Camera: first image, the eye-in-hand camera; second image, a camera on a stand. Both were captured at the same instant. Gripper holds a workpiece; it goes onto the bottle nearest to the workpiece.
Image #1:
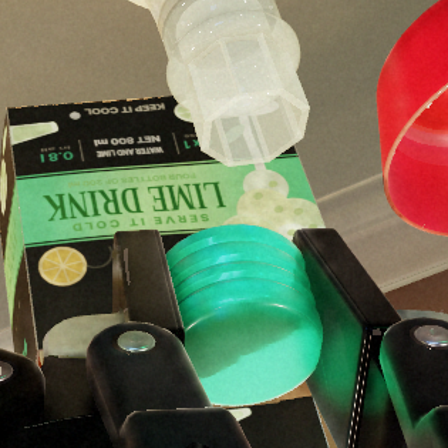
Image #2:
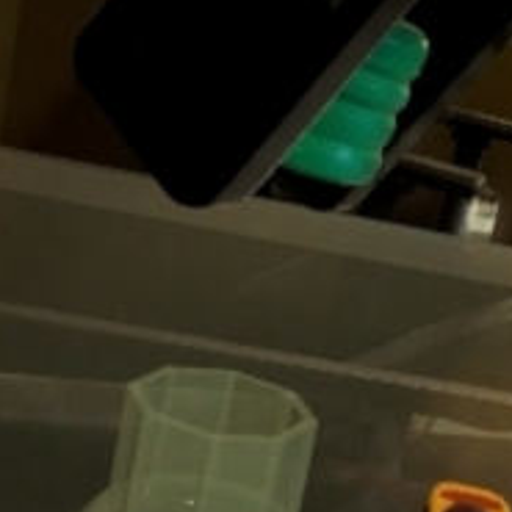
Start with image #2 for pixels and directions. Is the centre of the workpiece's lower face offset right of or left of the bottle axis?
Left
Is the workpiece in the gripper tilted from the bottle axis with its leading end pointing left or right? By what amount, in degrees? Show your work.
Leading end at (262, 138)
10 mm back along its center line: (298, 53)
If it were straight, that would be at (279, 47)
The difference has a component of 19.2 px right
At about 9.38 px/mm, that's 19.2 / 9.38 = 2.0 mm
Its rear end leans asin(2.0 / 10) = 12° that way, so its leading end points left
Answer: 12° left
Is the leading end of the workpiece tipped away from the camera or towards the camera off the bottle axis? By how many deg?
1° towards
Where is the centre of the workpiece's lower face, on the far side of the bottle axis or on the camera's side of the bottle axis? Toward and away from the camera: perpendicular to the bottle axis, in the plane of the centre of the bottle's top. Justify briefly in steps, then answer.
Image #2: leading end at (262, 138), bottle at (223, 402)
Image #1: leading end at (228, 278), bottle at (254, 129)
Let g be the gap along the axis, d the offset away from image #2's camera, and s the offset to the right in image #2
s ≈ -1.3 mm
In image #2 it looks 28.9 mm out along the axis: 0.93 g + 0.37 d = 28.9
In image #1 it looks -11.8 mm across the axis (right is positive): -0.99 d - 0.12 s = -11.8
Solving: g = 26.3 mm, d = 12.1 mm
Answer: Far side
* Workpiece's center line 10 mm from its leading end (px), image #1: (236, 322)
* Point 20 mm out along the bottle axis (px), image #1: (284, 217)
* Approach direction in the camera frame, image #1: [-0.15, -0.78, 0.61]
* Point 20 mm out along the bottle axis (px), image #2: (259, 221)
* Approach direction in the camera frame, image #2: [-0.21, 0.94, 0.26]
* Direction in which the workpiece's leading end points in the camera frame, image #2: [-0.41, 0.89, 0.21]
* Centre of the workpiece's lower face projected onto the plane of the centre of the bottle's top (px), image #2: (218, 361)
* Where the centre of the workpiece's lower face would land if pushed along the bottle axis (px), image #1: (195, 160)
